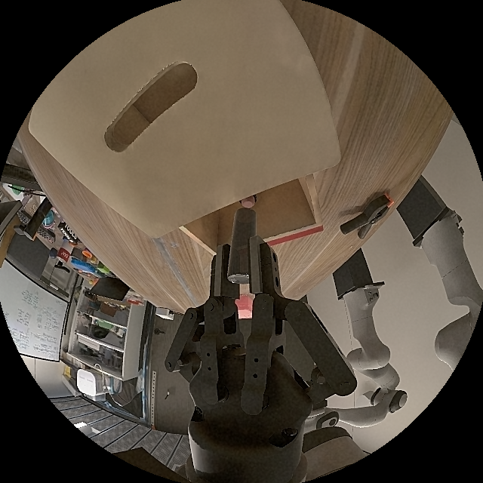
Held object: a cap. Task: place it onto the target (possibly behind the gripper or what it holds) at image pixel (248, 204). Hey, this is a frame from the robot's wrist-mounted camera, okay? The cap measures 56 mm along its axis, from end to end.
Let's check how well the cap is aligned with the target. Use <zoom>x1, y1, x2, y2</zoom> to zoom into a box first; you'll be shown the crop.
<zoom>200, 170, 300, 270</zoom>
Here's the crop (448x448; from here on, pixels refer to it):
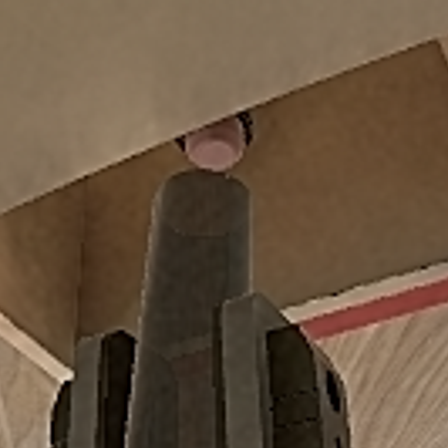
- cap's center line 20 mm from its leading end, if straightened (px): (207, 290)
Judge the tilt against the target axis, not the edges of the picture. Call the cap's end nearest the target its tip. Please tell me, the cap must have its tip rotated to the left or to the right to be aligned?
To the left.
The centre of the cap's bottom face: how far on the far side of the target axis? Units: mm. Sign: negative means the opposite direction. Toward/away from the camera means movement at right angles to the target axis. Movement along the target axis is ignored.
3.1
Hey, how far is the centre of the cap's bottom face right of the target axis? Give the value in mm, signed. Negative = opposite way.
-2.5
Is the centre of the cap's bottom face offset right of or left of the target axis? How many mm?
2.5 mm left
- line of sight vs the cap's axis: 46°
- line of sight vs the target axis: 43°
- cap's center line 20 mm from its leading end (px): (197, 290)
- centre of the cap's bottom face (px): (204, 204)
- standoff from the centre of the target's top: 9.8 mm
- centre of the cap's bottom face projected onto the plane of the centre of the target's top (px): (202, 168)
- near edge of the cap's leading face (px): (202, 168)
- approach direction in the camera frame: [-0.01, -0.82, 0.57]
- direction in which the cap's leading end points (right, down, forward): [0.07, -0.82, 0.57]
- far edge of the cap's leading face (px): (205, 237)
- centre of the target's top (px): (215, 156)
